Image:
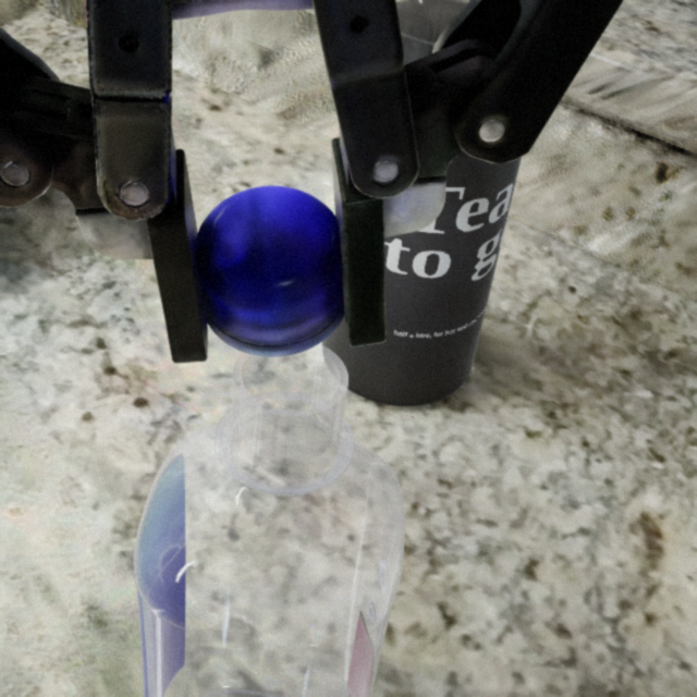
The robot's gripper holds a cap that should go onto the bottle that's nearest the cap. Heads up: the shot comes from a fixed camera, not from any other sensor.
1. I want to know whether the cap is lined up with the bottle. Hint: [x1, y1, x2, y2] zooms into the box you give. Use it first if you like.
[130, 230, 430, 530]
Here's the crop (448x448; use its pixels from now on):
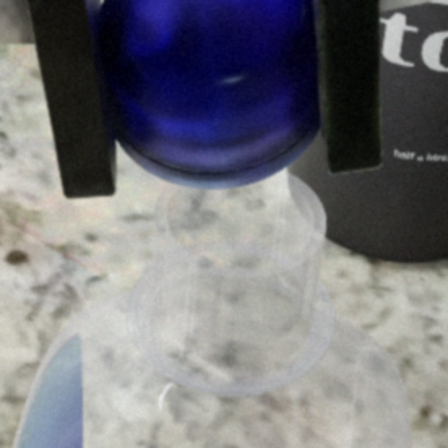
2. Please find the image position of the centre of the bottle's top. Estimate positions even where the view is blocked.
(240, 216)
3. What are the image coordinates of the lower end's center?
(217, 98)
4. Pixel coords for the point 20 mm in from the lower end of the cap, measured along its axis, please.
(207, 7)
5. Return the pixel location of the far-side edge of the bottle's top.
(244, 159)
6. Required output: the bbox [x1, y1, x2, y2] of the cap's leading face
[107, 13, 326, 190]
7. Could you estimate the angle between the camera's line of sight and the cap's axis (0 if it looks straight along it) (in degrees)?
36 degrees
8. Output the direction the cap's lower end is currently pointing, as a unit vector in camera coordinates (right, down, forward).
[0.01, 0.55, 0.84]
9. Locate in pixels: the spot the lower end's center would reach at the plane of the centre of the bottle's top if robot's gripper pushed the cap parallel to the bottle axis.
(210, 200)
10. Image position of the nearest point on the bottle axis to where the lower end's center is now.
(249, 114)
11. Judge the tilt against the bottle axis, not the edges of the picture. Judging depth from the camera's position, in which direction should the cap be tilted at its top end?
Away from the camera's position
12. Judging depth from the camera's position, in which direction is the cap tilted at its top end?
Toward the camera's position
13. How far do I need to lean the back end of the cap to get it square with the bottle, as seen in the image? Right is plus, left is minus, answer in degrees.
6°
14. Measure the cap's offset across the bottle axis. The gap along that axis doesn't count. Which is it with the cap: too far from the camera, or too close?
Too far from the camera, 3.0 mm.
